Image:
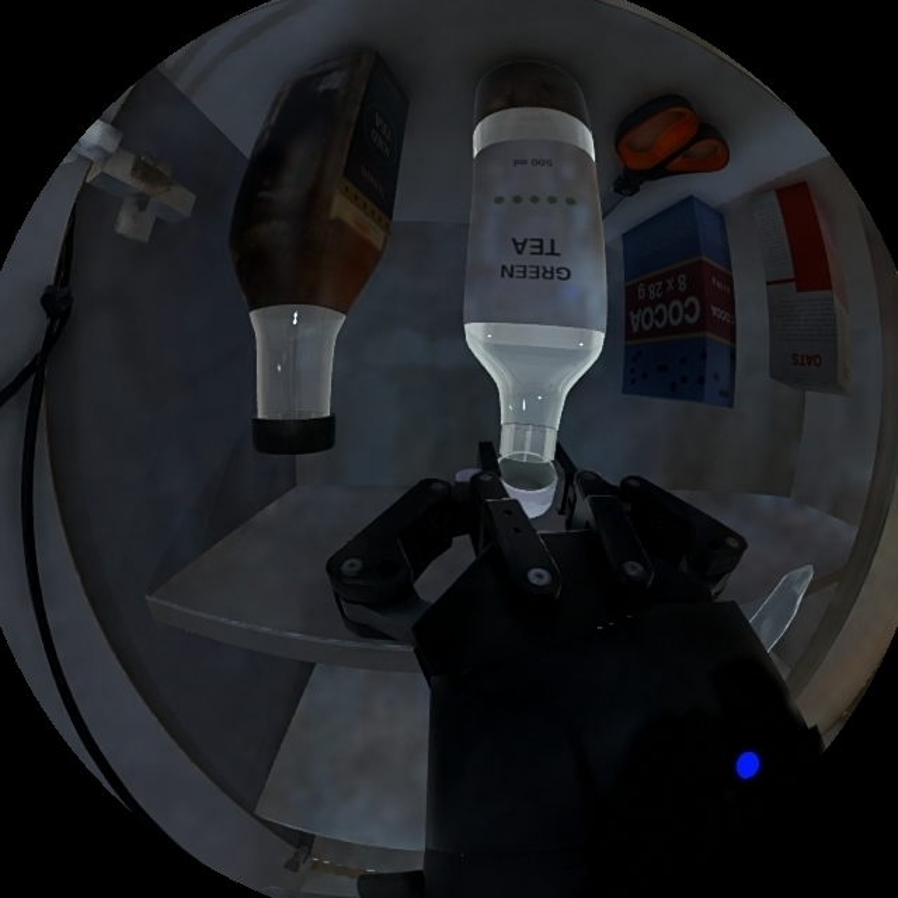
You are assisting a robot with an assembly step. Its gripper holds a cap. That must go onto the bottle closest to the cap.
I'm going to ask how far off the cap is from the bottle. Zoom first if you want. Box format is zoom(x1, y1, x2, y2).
zoom(440, 400, 590, 550)
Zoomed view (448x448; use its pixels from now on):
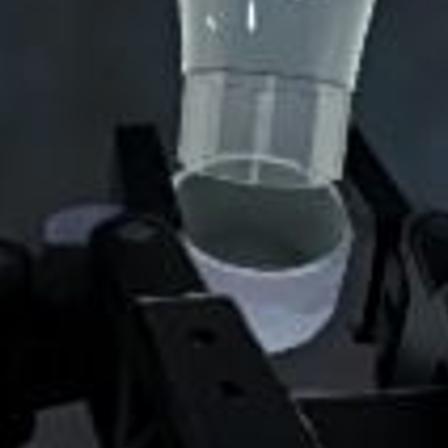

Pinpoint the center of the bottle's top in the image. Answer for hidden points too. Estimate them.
[259, 169]

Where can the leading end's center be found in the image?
[257, 211]

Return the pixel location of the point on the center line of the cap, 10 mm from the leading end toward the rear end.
[249, 259]

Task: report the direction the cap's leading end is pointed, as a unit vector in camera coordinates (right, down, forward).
[-0.01, -0.81, -0.58]

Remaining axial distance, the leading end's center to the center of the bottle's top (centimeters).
0.65 cm

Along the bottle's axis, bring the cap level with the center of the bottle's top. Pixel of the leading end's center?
[262, 169]

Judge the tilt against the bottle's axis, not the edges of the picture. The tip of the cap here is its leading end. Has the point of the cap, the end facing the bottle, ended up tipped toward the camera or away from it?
Toward the camera

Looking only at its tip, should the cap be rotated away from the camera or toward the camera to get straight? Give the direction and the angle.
Away from the camera, 25°

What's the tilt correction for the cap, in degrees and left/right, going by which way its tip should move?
2° left

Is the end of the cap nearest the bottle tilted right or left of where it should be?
right

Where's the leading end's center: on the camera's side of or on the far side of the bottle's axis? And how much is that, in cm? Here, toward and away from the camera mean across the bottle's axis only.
Hard to tell from this view: probably between 1.10 cm to the camera's side and 0.40 cm to the far side. I'd look again from closer, or from another side.
